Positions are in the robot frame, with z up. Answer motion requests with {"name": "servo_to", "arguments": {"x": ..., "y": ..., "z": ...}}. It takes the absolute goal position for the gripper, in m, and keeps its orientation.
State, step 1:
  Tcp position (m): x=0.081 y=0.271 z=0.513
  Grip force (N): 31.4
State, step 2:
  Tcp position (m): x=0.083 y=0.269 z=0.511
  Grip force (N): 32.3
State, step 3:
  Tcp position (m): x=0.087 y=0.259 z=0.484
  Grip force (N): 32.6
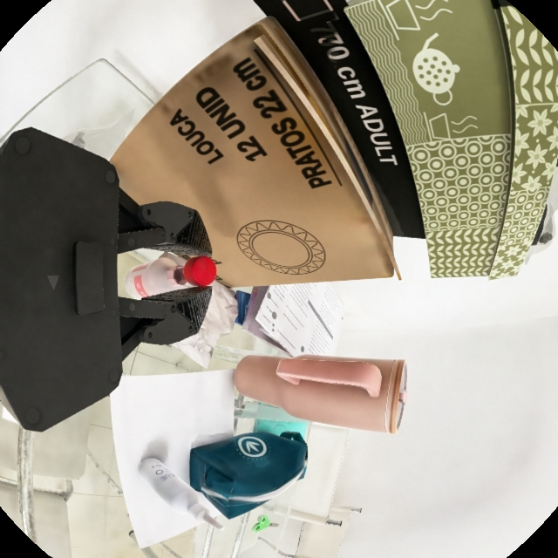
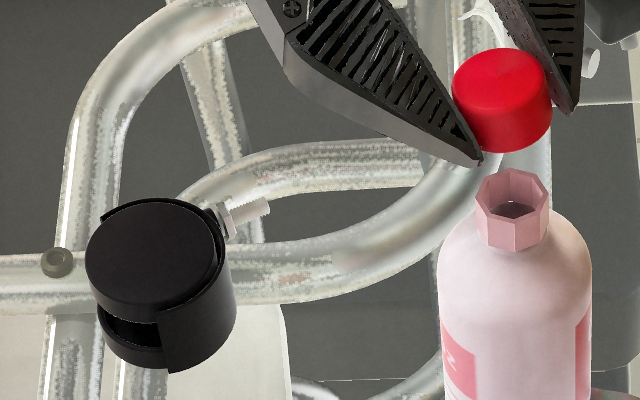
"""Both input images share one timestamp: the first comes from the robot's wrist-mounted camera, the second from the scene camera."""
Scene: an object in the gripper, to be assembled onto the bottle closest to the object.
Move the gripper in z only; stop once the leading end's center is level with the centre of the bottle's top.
{"name": "servo_to", "arguments": {"x": 0.087, "y": 0.259, "z": 0.458}}
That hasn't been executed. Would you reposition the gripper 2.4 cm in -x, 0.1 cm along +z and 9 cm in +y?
{"name": "servo_to", "arguments": {"x": 0.063, "y": 0.349, "z": 0.485}}
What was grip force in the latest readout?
32.6 N
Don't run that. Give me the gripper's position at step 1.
x=0.081 y=0.271 z=0.513
